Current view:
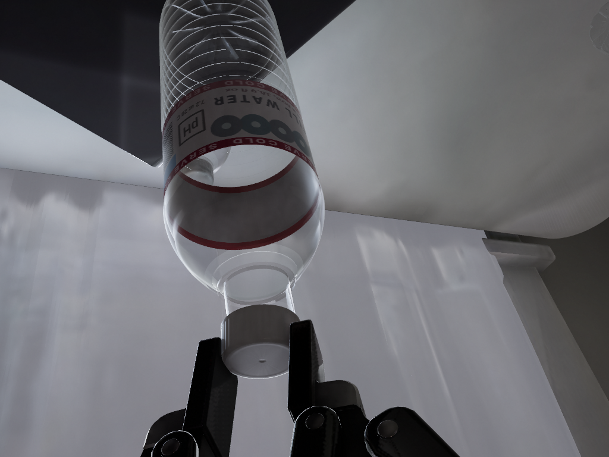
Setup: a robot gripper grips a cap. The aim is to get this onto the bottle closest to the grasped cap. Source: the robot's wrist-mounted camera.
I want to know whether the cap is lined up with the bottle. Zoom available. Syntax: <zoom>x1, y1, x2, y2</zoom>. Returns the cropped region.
<zoom>190, 210, 370, 390</zoom>
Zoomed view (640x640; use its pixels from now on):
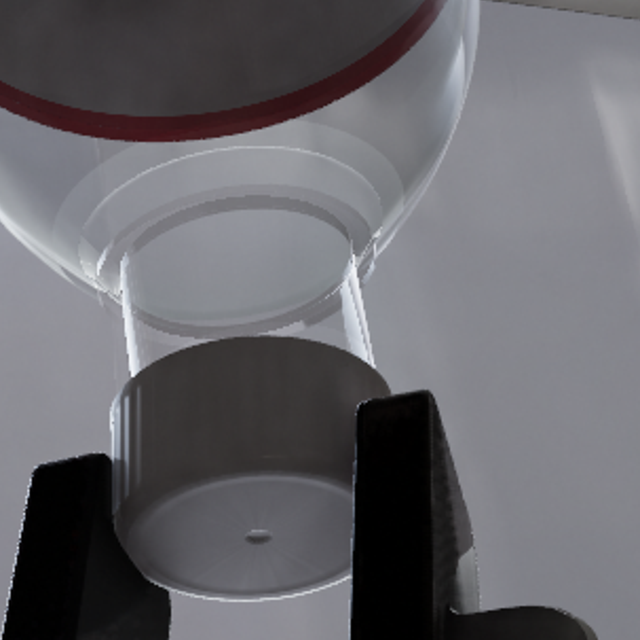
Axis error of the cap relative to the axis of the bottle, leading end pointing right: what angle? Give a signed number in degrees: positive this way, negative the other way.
4.7
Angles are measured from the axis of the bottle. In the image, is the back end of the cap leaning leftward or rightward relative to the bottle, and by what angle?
Leftward, 4.7°
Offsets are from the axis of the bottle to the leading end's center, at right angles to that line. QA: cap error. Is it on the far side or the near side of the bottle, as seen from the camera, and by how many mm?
Far side, 0.6 mm
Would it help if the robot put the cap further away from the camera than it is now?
No
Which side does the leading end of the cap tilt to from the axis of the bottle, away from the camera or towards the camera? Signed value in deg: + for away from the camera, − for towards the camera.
3.8
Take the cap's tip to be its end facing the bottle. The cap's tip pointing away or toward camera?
away
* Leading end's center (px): (252, 417)
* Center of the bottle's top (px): (238, 278)
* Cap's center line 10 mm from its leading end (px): (257, 509)
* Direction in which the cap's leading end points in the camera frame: [-0.10, -0.73, 0.67]
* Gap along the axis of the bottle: 15.6 mm
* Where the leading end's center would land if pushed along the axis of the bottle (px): (233, 282)
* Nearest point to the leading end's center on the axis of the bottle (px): (258, 413)
